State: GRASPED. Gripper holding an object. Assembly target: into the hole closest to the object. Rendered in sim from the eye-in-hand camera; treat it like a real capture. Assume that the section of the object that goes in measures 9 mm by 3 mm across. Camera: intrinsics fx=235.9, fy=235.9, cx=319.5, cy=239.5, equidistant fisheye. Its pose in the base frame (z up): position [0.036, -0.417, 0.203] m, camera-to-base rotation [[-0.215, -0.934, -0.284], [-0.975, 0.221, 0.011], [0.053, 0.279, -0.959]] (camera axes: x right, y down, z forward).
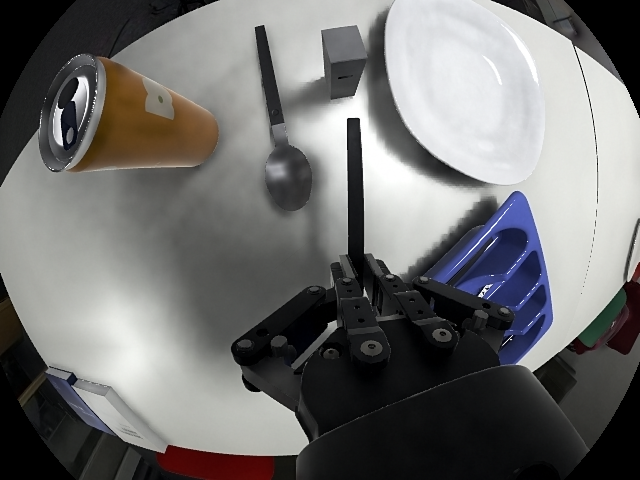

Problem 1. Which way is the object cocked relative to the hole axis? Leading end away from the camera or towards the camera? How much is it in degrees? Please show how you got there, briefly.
If it were straight, the object would be seen about 79° from end-on
It's seen about 76° from end-on
Its rear end leans 79 - 76 = 3° towards the camera, so its leading end points away from the camera
Answer: 3° away
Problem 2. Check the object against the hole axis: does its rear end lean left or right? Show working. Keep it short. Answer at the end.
Leading end at (353, 117)
50 mm back along its center line: (355, 192)
If it were straight, that would be at (368, 190)
The difference has a component of 13.1 px left
At about 1.5 px/mm, that's 13.1 / 1.5 = 8.7 mm
Its rear end leans asin(8.7 / 50) = 10° that way, so its leading end points right
Answer: left
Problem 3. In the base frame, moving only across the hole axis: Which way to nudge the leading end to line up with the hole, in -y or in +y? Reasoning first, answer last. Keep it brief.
Move right ≈ 1.6 mm, along [0.00, -0.97, 0.24]
Move away from the camera ≈ 6.7 mm, along [0.00, -0.24, -0.97]
y: 1.6 × -0.97 + 6.7 × -0.24 = -3.2 mm
Answer: -y
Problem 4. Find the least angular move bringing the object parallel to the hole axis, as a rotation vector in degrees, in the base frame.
[0, -1, 11]
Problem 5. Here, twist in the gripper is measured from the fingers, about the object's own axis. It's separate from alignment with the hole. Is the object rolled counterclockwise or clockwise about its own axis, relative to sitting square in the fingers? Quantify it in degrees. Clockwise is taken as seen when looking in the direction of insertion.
Unclear from this view: somewhere between 10° counterclockwise and 44° counterclockwise. A closer look or another angle would help.
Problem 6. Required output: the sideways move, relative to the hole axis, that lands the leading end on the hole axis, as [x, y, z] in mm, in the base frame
[0.0, -3.2, -6.1]
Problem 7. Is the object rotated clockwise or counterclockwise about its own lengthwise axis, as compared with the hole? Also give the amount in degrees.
Unclear from this view: somewhere between 18° clockwise and 16° counterclockwise. A closer look or another angle would help.
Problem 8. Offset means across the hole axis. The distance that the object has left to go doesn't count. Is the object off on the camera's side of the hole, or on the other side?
the camera's side
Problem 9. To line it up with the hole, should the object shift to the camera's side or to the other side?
the other side
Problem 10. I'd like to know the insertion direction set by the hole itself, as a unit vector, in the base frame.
[1.00, 0.00, 0.00]
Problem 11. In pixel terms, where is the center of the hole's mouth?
(345, 77)
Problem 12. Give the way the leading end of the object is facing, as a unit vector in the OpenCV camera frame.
[-0.03, -0.96, -0.26]
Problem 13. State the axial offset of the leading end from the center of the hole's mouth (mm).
32.4
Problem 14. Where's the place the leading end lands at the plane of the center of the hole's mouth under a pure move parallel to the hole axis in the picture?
(342, 74)
